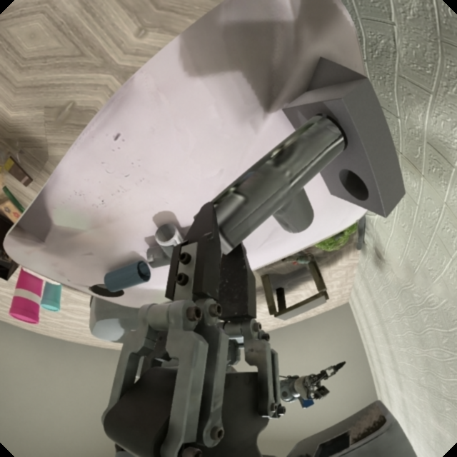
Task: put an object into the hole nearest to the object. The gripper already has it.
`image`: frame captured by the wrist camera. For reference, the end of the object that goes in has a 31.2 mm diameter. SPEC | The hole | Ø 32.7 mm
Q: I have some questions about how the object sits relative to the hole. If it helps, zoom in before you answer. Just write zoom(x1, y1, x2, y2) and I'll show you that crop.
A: zoom(160, 50, 390, 280)
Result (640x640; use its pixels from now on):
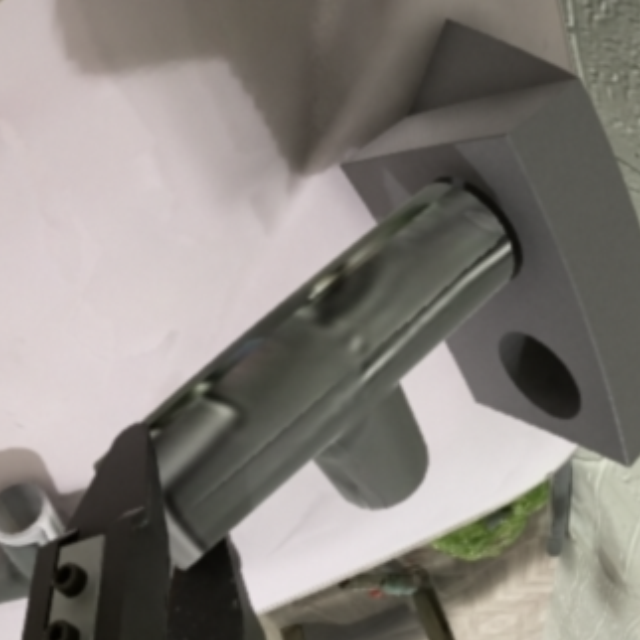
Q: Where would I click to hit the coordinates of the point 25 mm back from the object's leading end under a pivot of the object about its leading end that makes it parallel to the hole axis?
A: (400, 290)
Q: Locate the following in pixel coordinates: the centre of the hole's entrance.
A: (472, 230)
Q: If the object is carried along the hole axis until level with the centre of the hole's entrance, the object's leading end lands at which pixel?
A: (476, 225)
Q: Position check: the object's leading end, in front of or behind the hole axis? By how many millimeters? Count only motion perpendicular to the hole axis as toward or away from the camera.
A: 3.3 mm in front
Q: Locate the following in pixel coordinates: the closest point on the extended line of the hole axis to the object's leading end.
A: (461, 239)
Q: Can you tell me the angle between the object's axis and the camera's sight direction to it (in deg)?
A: 56
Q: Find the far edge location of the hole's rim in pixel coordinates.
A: (449, 250)
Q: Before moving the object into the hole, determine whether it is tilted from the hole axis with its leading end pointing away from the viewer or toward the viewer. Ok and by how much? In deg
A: 1° away
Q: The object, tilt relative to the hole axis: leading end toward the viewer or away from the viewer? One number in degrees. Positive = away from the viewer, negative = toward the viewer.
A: +1
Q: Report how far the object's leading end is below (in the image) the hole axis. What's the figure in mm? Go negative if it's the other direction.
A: -0.3
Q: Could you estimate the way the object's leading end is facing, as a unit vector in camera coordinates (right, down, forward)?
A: [0.75, -0.66, -0.03]
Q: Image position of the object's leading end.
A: (465, 234)
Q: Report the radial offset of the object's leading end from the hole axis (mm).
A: 3.3
